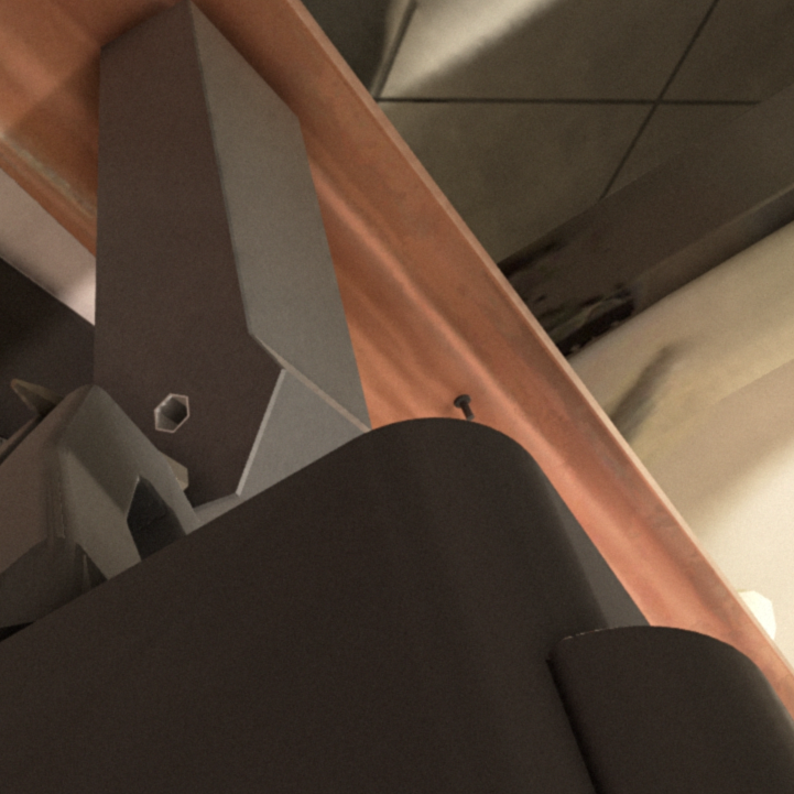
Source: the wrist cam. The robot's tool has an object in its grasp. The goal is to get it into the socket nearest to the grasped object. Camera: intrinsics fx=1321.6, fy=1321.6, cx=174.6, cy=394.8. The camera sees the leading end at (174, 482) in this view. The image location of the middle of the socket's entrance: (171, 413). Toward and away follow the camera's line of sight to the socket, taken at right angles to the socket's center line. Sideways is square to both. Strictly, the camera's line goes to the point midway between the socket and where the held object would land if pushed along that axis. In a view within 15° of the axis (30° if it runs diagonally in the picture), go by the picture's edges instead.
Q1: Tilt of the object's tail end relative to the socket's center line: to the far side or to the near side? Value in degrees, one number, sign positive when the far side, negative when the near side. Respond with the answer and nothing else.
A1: 4

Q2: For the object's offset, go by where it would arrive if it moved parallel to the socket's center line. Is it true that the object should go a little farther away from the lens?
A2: Yes

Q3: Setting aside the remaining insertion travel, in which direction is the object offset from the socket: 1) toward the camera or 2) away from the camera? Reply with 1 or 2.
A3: 1
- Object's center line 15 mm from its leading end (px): (93, 432)
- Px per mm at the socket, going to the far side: 5.8
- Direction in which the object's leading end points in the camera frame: [0.60, 0.42, 0.68]
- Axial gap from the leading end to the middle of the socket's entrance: 3.0 mm
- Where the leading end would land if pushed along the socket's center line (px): (188, 491)
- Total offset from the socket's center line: 11.6 mm
